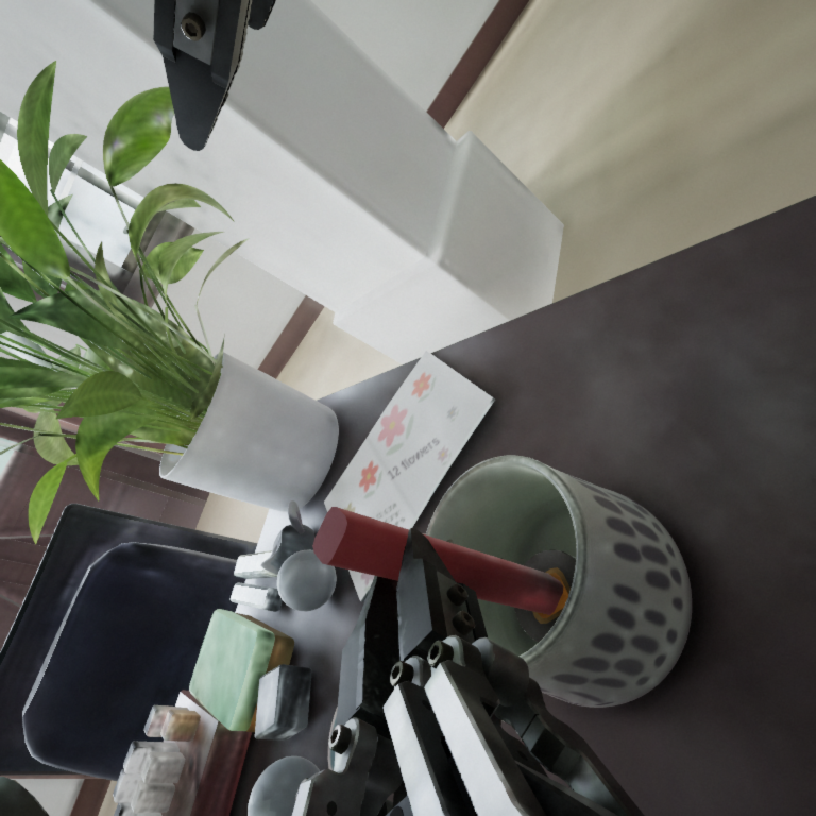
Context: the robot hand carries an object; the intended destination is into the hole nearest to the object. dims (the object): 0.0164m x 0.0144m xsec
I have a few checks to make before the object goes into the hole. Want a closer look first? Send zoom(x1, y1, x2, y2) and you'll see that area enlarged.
zoom(470, 500, 660, 690)
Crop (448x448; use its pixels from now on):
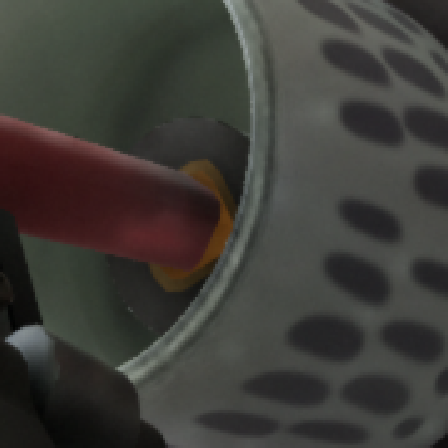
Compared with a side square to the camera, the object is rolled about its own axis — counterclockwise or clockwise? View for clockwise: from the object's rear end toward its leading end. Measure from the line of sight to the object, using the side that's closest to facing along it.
Clockwise
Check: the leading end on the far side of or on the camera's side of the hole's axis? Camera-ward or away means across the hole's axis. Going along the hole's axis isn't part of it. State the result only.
Camera's side
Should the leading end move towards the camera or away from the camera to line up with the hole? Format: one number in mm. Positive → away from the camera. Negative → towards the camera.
5.8
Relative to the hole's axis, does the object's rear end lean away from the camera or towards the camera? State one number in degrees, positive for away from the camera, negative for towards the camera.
-3
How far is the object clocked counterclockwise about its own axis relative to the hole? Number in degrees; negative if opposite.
31
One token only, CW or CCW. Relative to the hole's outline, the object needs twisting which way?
CW
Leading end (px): (181, 220)
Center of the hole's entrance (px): (186, 224)
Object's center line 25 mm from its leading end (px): (103, 199)
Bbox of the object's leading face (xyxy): [142, 171, 221, 270]
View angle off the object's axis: 34°
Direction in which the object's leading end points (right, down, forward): [0.73, 0.37, 0.57]
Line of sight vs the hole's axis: 36°
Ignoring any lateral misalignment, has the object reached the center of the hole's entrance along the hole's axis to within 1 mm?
No
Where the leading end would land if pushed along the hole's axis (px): (211, 230)
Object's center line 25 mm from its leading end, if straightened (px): (99, 193)
